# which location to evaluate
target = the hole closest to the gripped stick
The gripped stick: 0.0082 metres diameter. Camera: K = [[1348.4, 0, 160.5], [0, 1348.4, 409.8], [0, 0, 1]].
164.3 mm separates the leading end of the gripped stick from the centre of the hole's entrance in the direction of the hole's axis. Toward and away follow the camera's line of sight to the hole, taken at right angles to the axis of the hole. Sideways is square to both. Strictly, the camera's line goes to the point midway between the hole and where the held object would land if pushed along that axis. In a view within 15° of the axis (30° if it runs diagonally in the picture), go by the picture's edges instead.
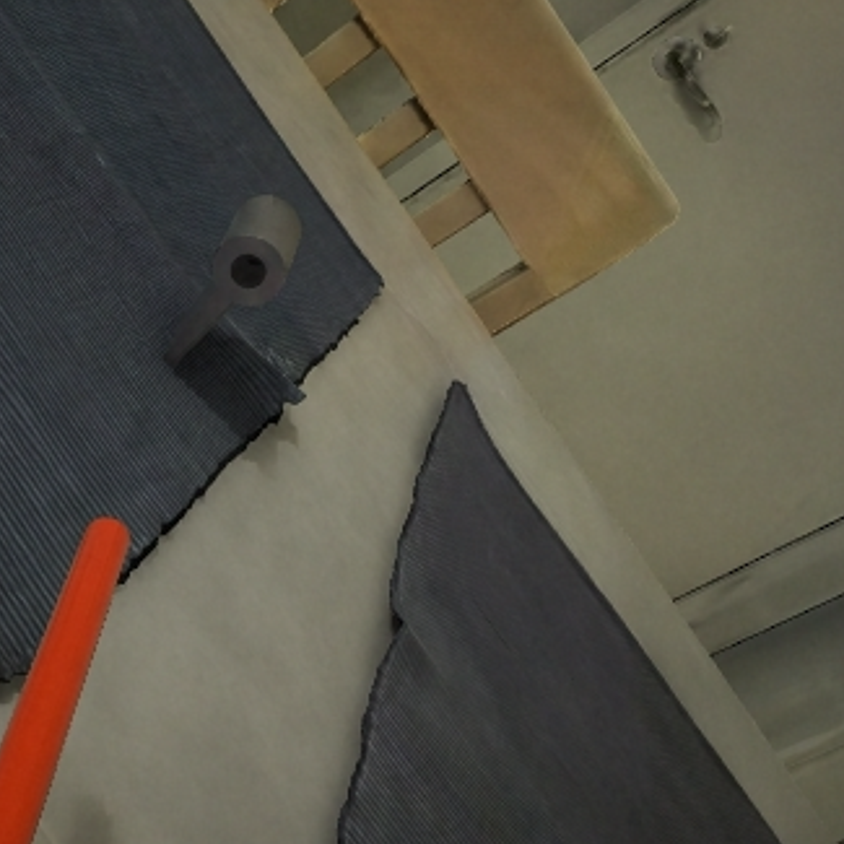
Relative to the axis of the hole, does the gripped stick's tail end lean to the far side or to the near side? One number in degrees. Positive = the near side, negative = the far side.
3

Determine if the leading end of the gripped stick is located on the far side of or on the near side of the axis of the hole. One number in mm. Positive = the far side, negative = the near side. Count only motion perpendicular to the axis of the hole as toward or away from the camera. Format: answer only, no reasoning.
-8.1

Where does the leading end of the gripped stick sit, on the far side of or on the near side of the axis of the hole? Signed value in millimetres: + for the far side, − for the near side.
-8.1

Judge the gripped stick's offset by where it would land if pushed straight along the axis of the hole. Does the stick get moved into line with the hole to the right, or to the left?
right

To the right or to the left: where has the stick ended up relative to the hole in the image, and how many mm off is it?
To the left, 3.7 mm

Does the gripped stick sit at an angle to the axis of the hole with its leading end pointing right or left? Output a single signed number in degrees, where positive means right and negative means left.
-3

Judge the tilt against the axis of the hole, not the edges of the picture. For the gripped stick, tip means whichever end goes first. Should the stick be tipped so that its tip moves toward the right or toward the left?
Its tip should move toward the right.

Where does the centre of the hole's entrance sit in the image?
x=248, y=271

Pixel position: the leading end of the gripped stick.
x=107, y=536

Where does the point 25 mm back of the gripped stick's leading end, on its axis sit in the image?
x=79, y=613

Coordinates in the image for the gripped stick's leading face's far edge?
x=99, y=554

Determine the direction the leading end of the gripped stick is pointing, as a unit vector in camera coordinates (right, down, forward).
[0.14, -0.40, 0.90]

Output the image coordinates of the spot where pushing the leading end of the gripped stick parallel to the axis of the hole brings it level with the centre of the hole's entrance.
x=247, y=241

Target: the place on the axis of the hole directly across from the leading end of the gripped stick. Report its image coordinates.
x=111, y=580
